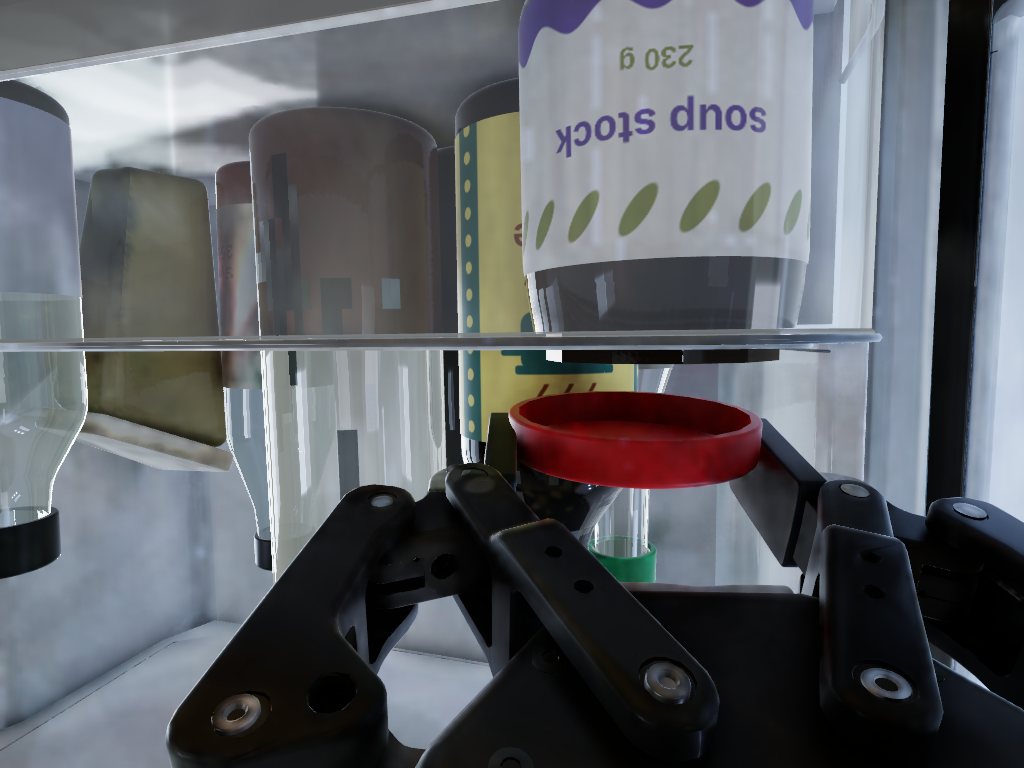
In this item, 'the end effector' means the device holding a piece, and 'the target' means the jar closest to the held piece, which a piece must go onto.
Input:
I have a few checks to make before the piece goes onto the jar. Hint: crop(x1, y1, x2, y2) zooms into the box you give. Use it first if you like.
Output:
crop(400, 220, 930, 750)
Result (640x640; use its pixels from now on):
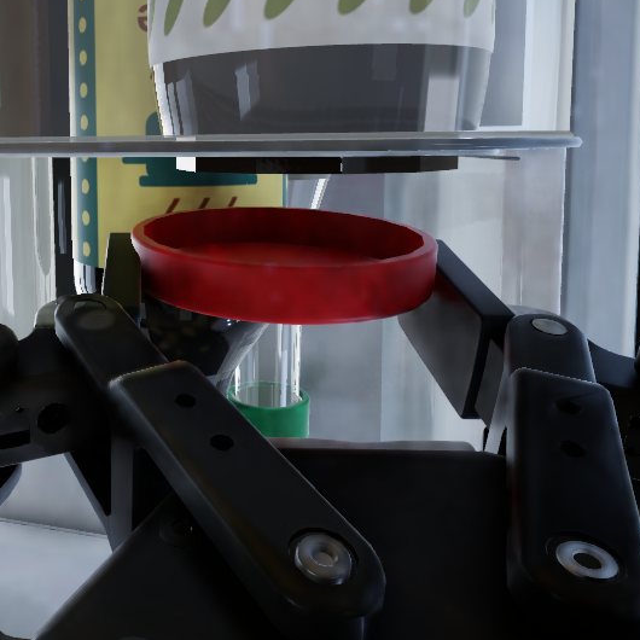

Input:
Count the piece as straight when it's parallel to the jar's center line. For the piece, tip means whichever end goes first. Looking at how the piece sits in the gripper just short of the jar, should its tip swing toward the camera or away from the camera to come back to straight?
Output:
Its tip should swing 4° away from the camera.

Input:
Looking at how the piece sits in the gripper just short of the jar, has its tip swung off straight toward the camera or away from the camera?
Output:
Its tip has swung 4° toward the camera.

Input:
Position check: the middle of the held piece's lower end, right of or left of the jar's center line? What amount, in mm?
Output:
7 mm left

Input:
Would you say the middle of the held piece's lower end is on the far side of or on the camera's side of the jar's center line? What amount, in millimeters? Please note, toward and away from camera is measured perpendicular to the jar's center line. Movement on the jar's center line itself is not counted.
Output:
Unclear from this view: somewhere between 19 mm to the camera's side and 4 mm to the far side. A closer look or another angle would help.

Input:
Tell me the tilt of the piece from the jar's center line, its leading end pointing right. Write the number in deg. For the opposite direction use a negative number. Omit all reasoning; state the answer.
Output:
1

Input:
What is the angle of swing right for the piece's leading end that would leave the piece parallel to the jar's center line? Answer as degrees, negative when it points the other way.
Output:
-1

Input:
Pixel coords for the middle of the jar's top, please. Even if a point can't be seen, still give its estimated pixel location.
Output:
(312, 168)

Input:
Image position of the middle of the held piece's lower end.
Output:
(278, 230)

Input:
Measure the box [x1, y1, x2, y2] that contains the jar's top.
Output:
[178, 164, 456, 175]

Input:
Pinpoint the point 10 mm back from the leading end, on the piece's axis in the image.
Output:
(277, 275)

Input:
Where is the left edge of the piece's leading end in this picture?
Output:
(134, 224)

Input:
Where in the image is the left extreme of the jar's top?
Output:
(178, 167)

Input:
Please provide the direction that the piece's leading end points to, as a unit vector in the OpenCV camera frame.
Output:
[0.00, -0.99, -0.16]

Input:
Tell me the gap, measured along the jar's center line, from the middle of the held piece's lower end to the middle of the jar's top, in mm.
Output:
13

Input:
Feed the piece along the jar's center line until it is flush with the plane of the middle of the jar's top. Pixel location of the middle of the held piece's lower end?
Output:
(279, 168)

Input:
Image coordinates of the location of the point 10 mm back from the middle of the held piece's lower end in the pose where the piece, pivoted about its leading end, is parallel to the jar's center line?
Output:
(278, 276)
